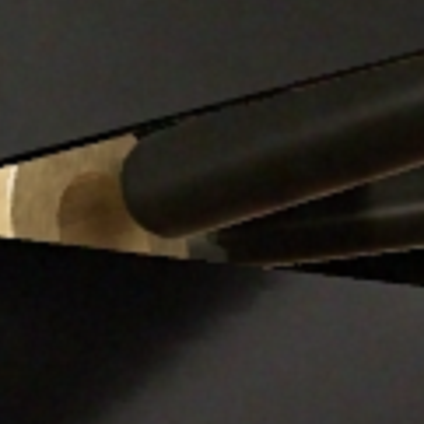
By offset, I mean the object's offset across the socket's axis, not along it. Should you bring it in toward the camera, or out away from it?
In toward the camera
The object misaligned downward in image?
No
